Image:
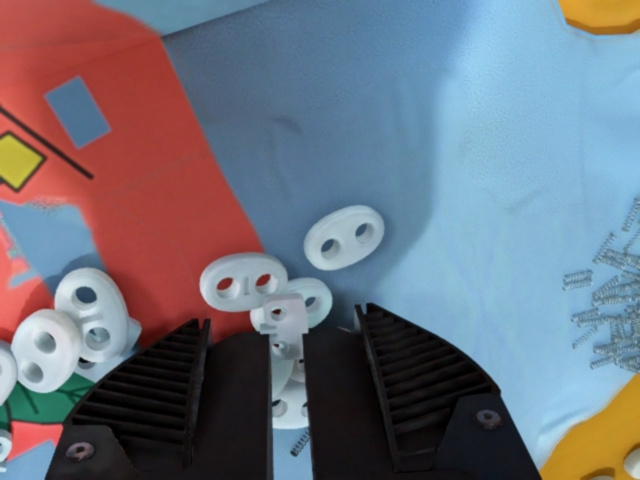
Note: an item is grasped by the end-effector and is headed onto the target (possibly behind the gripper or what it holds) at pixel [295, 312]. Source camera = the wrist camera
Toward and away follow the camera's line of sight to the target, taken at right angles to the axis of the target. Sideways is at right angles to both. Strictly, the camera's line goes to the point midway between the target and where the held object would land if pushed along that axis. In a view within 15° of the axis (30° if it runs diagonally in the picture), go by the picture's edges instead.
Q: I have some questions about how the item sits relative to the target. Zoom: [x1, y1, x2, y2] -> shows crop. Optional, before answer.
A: [160, 180, 380, 400]
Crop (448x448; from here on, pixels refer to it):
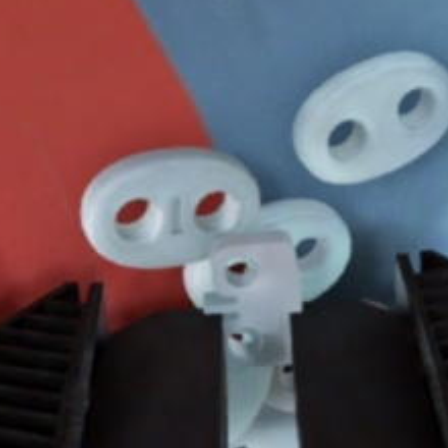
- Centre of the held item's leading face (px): (252, 293)
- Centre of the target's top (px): (275, 269)
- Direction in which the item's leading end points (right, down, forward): [-0.07, -0.42, 0.91]
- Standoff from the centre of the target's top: 4.5 mm
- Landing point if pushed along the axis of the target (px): (240, 277)
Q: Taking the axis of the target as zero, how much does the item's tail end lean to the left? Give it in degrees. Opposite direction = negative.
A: +16
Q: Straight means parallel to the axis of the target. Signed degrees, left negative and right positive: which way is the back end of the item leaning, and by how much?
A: -16°
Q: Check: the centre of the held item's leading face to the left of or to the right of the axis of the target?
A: Left
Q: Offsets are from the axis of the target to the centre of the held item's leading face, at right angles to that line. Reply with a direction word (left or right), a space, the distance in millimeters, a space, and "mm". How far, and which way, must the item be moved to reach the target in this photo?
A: right 4.2 mm
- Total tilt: 18°
